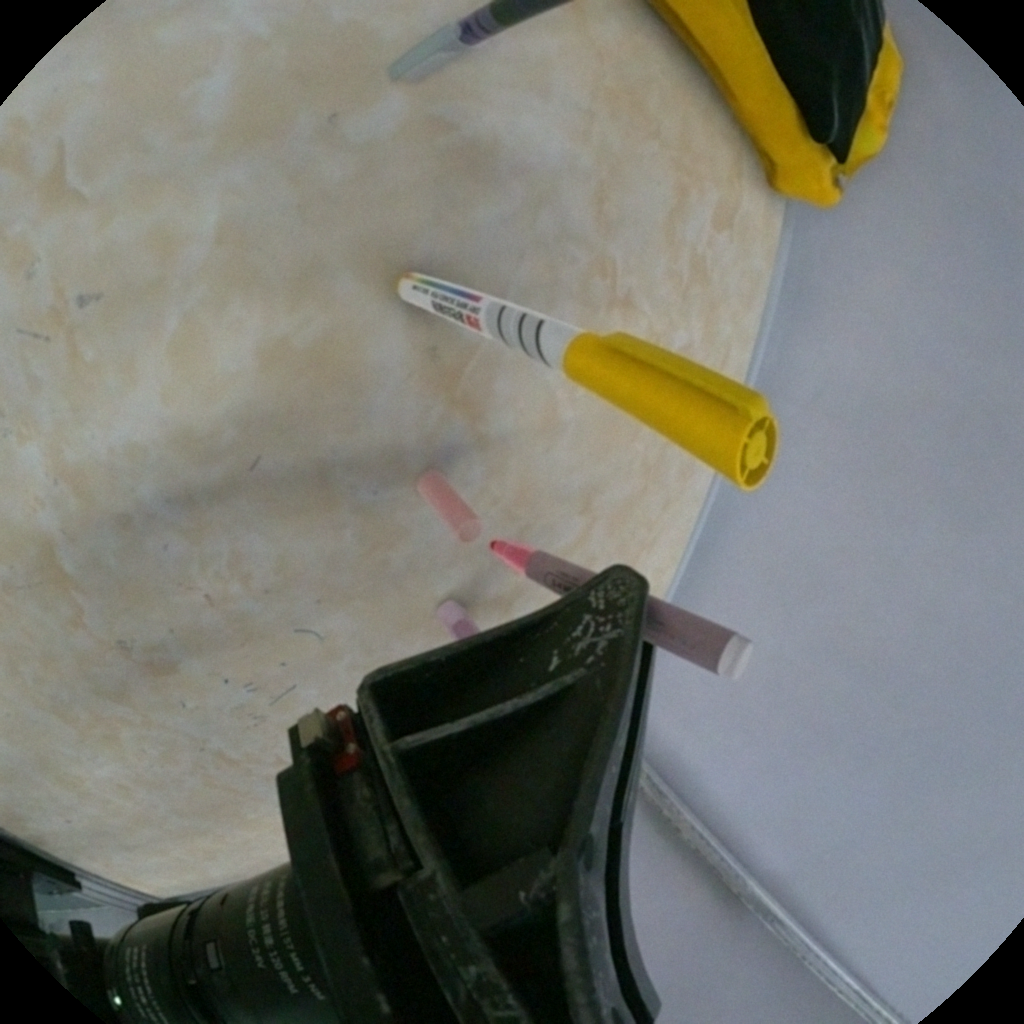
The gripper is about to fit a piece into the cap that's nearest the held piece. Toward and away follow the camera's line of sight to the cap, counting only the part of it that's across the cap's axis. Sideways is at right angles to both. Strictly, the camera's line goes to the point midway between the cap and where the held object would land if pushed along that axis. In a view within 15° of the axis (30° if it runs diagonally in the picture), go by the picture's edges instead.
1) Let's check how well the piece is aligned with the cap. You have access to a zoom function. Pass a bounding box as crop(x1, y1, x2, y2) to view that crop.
crop(420, 510, 560, 650)
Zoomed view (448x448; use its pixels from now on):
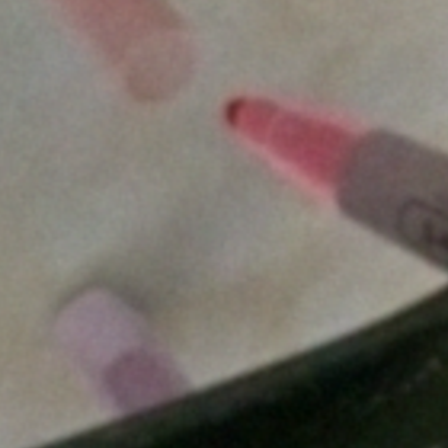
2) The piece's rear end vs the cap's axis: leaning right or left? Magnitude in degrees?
15° right
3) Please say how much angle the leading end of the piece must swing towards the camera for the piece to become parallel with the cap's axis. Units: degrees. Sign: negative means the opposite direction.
+11
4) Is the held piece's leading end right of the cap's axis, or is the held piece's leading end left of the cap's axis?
right
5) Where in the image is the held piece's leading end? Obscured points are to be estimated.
[226, 105]
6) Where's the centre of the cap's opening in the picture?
[162, 68]
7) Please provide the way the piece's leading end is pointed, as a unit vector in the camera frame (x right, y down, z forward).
[-0.63, -0.24, 0.74]
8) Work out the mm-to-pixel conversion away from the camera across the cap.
5.3
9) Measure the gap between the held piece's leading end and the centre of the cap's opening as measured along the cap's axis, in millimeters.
11.4
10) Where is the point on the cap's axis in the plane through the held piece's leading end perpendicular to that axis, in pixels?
[207, 121]
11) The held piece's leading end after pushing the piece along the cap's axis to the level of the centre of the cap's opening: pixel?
[180, 53]
